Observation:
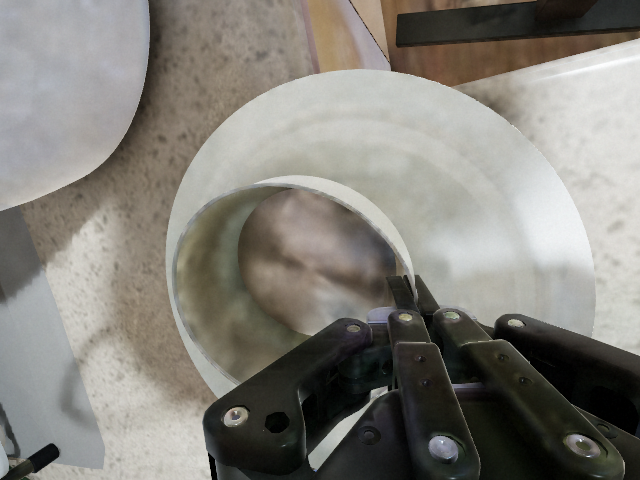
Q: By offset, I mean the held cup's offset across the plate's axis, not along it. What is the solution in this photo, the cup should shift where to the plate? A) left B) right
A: B
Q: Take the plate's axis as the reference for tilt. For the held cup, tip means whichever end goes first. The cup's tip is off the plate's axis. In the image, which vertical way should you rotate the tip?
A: Down
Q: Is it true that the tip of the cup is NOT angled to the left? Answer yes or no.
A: no
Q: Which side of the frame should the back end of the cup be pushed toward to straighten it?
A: Left
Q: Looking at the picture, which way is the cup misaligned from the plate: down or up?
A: Up
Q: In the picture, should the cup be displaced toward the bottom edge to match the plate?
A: Yes
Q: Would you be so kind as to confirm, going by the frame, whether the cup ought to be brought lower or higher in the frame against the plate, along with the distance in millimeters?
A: Lower, 20.1 mm
